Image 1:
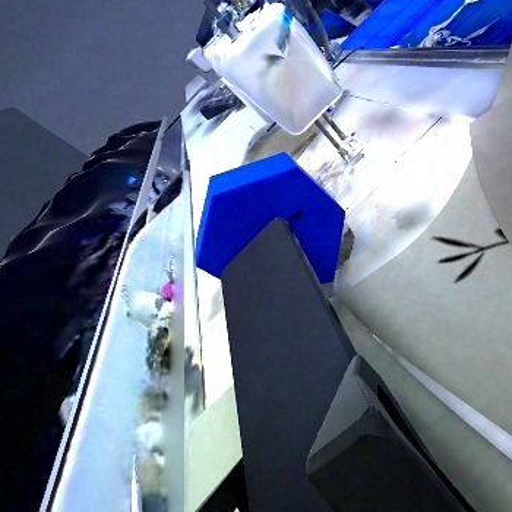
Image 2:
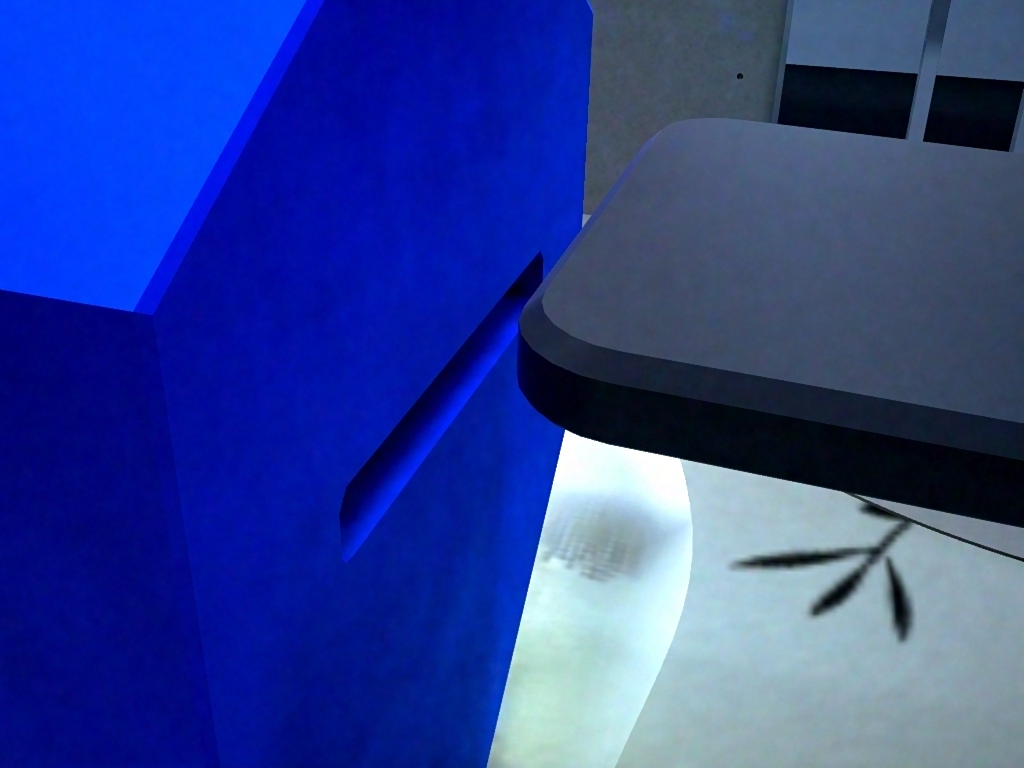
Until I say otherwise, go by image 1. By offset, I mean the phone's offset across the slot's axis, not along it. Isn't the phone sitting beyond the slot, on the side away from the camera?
No
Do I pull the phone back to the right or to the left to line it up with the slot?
right
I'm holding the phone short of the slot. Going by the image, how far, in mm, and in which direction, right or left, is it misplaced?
19.6 mm, left
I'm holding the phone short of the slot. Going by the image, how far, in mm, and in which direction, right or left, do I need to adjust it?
19.6 mm, right
